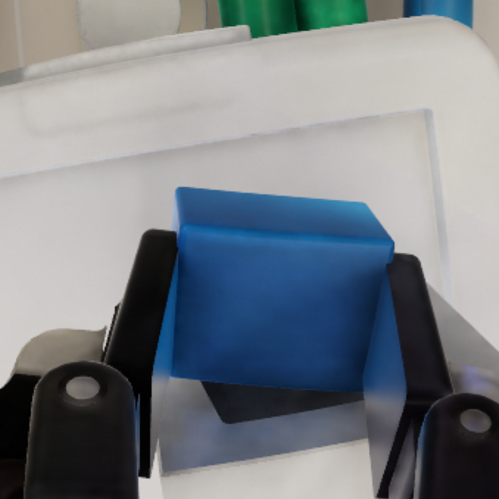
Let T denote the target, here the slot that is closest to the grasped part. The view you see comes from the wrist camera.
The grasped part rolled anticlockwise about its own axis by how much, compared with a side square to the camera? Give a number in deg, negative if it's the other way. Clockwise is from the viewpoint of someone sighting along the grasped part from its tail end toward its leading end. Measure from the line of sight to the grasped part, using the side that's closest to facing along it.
+5.6
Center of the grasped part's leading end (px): (260, 362)
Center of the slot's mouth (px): (306, 384)

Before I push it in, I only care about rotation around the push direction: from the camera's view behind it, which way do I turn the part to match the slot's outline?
Counterclockwise

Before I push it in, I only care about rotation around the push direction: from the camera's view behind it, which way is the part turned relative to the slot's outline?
Clockwise

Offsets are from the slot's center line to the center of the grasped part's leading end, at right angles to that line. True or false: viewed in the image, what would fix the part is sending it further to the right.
True

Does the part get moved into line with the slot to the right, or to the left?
right
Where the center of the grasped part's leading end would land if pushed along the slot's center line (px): (262, 385)

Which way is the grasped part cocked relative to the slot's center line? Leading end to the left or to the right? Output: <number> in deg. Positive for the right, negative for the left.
-10.8

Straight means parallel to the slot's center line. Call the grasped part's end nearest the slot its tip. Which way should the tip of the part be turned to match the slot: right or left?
Right

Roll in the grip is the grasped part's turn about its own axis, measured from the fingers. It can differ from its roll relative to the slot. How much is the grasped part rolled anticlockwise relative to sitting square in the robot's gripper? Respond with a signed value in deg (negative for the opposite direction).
+2.1
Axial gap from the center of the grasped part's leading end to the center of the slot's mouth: 4.9 mm
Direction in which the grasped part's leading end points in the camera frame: [-0.10, 0.94, 0.34]

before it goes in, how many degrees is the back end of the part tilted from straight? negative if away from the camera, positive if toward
+5.3°

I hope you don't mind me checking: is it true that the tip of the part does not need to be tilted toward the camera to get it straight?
No
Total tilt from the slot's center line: 12.0°
